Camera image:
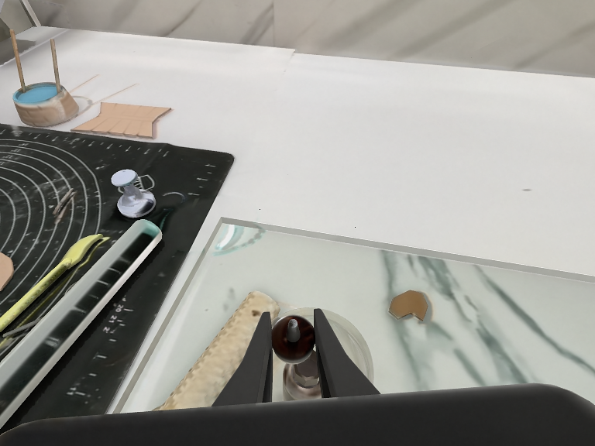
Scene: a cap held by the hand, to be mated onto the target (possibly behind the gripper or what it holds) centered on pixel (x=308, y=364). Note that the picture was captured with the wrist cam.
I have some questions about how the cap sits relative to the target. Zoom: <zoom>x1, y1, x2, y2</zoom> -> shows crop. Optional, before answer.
<zoom>210, 230, 390, 410</zoom>
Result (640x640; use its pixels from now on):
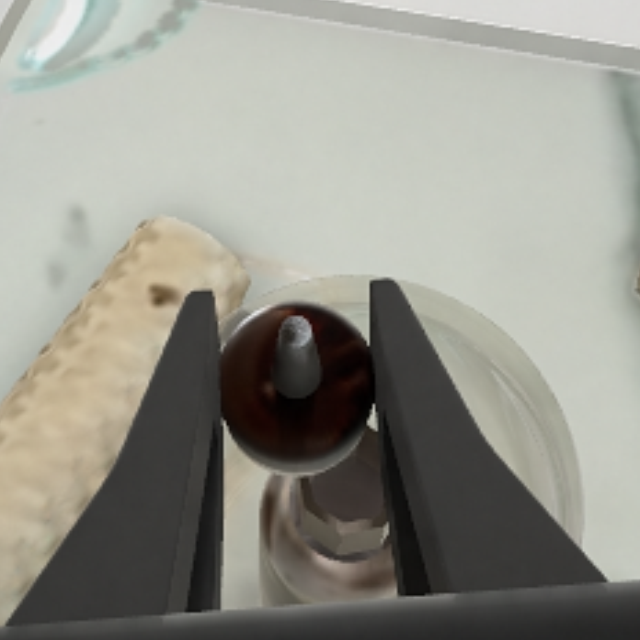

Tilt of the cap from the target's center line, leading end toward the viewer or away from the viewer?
away

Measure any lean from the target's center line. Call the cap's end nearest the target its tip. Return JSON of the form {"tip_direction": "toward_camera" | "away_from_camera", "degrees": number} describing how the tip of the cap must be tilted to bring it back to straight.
{"tip_direction": "toward_camera", "degrees": 12}

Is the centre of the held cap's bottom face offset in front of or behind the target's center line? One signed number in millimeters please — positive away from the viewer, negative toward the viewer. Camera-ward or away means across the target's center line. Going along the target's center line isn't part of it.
5.7
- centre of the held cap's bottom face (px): (296, 398)
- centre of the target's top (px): (352, 476)
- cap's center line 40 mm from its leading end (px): (295, 335)
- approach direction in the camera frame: [-0.03, 0.66, 0.75]
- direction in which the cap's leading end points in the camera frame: [-0.01, 0.49, 0.87]
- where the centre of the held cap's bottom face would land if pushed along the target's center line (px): (295, 429)
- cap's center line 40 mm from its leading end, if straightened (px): (302, 260)
